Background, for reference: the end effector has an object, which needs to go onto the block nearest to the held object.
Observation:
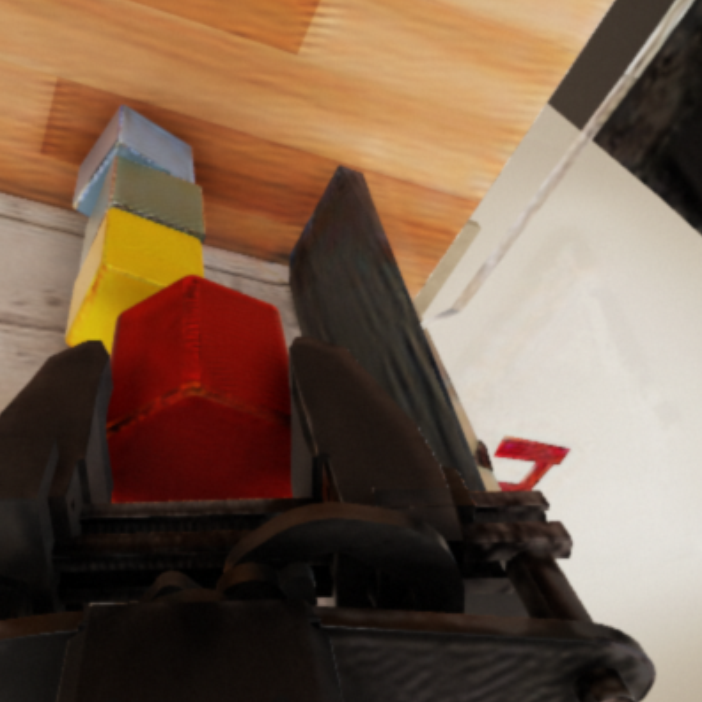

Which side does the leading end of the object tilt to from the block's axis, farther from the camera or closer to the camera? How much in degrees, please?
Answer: 6 degrees farther

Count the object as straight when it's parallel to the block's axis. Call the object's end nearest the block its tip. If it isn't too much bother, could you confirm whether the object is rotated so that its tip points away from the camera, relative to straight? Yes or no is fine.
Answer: Yes

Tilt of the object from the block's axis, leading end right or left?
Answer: right

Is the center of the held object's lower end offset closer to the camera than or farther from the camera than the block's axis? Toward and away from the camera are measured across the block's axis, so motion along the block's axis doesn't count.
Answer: closer

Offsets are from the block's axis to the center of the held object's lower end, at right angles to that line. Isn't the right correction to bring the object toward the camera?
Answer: No

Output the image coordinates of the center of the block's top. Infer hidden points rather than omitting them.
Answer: (133, 324)

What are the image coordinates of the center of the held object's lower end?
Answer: (200, 349)

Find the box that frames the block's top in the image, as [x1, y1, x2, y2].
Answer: [64, 265, 205, 376]

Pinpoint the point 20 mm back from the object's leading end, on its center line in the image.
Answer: (201, 404)

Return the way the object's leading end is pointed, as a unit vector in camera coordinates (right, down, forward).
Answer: [0.02, -0.51, 0.86]

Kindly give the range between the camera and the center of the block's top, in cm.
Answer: 18.7 cm

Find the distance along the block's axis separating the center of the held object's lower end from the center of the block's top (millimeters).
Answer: 17.3

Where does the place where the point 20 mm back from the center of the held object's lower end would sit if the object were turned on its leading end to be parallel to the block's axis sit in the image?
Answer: (203, 412)

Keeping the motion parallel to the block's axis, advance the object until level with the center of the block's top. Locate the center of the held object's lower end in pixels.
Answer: (197, 304)

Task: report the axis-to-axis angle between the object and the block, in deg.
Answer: 7
